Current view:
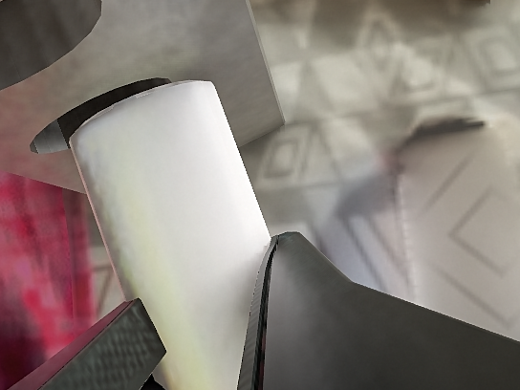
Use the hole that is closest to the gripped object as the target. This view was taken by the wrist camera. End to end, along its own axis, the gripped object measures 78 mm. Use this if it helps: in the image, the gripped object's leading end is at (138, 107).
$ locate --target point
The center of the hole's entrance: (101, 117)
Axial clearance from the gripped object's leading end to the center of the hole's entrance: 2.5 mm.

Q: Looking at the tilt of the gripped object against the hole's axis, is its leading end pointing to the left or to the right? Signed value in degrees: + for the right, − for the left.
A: 3
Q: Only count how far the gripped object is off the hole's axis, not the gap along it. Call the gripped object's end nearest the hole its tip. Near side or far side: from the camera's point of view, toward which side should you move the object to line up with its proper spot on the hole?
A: Far side
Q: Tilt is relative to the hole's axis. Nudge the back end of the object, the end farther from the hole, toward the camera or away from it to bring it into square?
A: Toward the camera
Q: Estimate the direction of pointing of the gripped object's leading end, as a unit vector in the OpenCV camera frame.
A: [-0.34, -0.94, 0.07]
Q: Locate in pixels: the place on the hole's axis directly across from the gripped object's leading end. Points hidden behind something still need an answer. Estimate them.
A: (106, 130)
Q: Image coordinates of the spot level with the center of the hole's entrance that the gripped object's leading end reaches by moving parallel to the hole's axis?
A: (132, 93)
